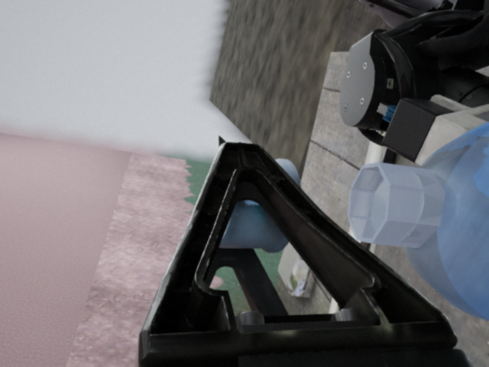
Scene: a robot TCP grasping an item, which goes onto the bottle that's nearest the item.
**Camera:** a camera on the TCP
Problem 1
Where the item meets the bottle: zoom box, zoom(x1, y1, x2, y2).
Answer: zoom(210, 90, 440, 320)
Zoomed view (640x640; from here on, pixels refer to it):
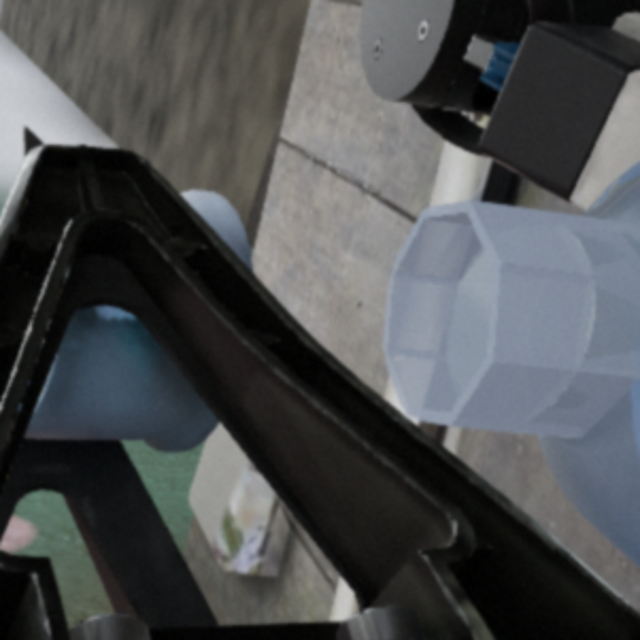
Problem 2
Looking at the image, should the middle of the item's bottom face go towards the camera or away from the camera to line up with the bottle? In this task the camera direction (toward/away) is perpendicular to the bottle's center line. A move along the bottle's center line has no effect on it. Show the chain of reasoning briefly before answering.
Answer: Leading end at (186,321), bottle at (436,311)
Gap along the axis ≈ 27.3 mm
Pushed straight on, it lands at (385,346)
Its miss has a component of 46.2 px away from the camera
Scale that way ≈ 3.83 px/mm
Offset = 46.2 / 3.83 = 12.1 mm
Answer: towards
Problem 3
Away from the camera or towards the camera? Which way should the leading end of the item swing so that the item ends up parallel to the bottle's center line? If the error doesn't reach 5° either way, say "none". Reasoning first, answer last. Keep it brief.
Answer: If it were straight, the item would be seen about 72° from end-on
It's seen about 65° from end-on
Its back end leans 72 - 65 = 7° towards the camera, so its leading end points away from the camera
Answer: towards
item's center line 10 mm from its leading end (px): (113,311)
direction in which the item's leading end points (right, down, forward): [0.93, 0.13, 0.36]
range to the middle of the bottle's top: 15.3 cm
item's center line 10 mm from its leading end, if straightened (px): (109,311)
